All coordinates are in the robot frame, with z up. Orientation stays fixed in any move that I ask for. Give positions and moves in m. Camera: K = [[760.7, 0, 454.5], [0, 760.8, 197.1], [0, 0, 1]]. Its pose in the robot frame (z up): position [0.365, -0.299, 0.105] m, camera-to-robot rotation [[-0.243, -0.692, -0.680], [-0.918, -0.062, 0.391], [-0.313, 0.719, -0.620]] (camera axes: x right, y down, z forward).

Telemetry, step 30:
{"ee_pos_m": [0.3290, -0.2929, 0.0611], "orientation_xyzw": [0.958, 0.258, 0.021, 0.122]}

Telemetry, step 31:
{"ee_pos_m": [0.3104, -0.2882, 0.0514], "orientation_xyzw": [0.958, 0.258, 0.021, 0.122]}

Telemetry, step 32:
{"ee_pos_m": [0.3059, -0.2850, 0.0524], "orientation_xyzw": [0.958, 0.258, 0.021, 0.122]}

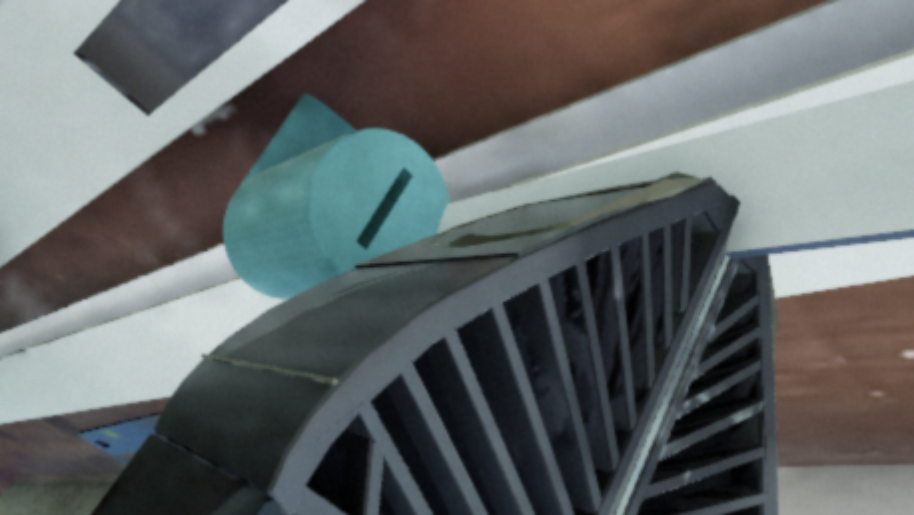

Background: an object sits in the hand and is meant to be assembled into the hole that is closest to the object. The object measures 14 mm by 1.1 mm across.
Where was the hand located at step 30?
[0.3290, -0.2929, 0.0611]

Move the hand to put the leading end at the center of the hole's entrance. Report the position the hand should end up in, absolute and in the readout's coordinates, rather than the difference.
[0.3032, -0.2726, 0.0431]

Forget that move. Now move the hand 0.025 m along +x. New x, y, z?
[0.3309, -0.2850, 0.0524]
